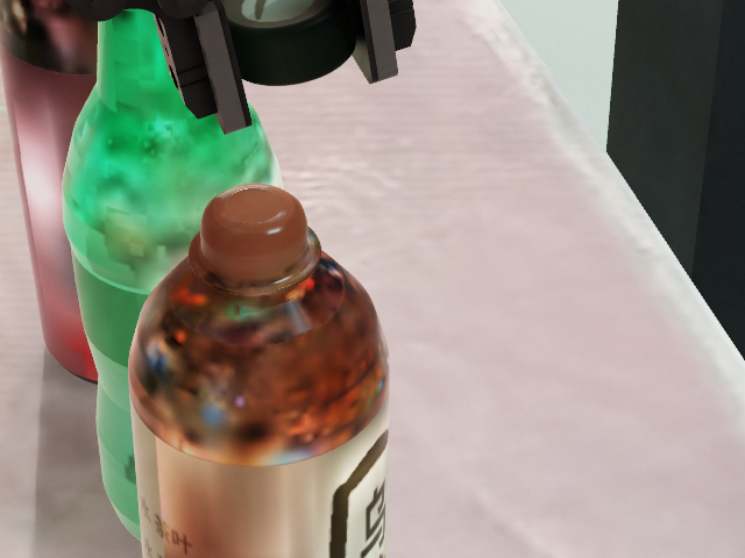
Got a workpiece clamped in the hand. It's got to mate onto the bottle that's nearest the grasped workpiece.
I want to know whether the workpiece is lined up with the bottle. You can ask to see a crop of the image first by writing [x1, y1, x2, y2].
[50, 0, 460, 410]
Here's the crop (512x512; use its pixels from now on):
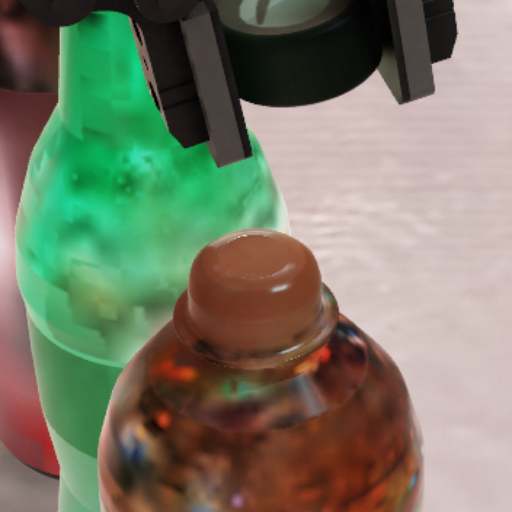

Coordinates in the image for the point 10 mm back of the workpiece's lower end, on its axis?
[293, 24]

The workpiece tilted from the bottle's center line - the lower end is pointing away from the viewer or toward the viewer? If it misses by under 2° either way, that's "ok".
toward

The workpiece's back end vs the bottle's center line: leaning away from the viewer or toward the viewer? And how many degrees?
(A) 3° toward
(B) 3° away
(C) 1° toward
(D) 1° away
B

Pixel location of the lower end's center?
[303, 69]

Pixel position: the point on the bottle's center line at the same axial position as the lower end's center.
[247, 101]

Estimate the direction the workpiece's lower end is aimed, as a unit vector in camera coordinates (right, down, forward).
[0.17, 0.78, 0.60]

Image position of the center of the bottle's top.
[253, 256]

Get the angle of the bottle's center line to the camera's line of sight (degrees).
52

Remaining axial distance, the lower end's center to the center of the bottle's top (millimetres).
36.4 mm

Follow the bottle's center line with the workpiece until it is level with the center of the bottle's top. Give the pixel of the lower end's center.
[307, 222]

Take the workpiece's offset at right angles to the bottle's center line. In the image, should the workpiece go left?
Yes

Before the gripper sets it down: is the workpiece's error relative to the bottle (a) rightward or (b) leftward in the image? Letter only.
a

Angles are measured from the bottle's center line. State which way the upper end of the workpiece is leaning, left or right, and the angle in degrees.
Left, 10 degrees

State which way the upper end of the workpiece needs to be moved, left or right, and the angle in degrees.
Right, 10 degrees

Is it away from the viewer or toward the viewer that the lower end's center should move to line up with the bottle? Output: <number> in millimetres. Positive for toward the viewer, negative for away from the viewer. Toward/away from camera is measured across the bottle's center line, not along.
+10.3

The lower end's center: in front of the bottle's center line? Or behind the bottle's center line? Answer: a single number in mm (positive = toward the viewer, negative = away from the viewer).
-10.3

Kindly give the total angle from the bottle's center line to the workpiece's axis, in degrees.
10
